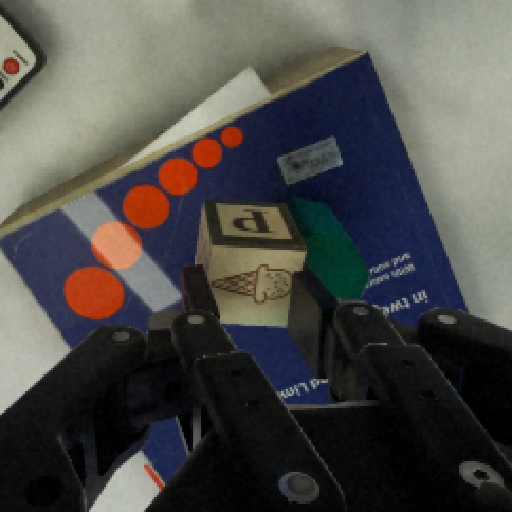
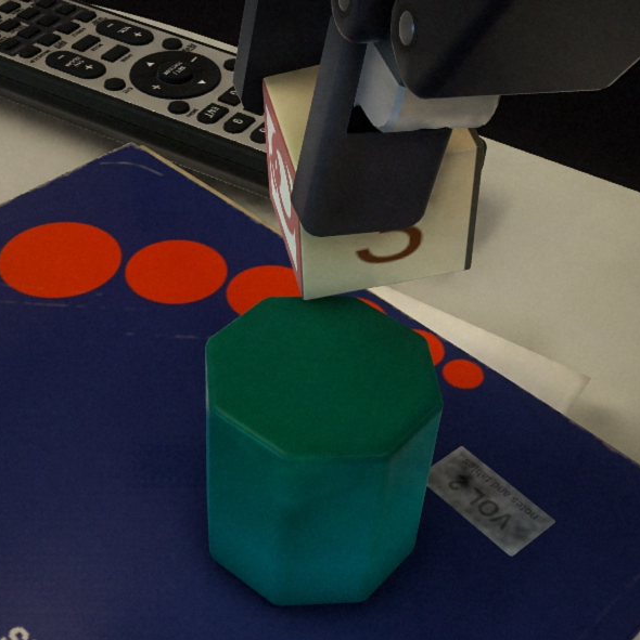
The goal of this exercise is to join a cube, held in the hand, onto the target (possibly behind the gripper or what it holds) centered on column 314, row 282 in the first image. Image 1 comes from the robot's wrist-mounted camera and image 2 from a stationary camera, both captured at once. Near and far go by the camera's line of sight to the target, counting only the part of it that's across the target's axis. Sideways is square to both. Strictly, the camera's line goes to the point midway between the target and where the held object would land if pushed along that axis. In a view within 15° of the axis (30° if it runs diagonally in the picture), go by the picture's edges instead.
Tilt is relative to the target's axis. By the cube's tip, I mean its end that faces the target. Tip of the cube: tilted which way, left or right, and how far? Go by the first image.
2° to the left
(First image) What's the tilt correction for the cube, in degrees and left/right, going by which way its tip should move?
2° right
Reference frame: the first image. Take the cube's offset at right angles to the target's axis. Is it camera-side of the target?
Yes.
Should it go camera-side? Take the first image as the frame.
No.
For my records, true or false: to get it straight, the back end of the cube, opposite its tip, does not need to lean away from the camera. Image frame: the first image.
True
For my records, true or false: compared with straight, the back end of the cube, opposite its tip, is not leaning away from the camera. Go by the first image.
False
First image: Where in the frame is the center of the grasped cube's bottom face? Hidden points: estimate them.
(238, 238)
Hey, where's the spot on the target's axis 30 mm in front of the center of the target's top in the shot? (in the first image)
(335, 329)
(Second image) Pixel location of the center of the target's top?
(322, 369)
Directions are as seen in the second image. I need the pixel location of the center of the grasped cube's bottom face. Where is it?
(367, 231)
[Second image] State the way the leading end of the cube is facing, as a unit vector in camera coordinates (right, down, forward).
[0.03, 0.65, 0.76]
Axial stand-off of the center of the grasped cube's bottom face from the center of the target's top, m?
0.0030 m
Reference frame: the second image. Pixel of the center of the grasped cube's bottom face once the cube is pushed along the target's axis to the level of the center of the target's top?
(365, 244)
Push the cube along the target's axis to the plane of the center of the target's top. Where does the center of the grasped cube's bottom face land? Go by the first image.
(237, 235)
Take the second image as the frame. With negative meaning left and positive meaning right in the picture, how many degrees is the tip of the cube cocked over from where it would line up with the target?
4°
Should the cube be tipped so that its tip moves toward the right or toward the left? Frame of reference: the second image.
Its tip should move toward the left.
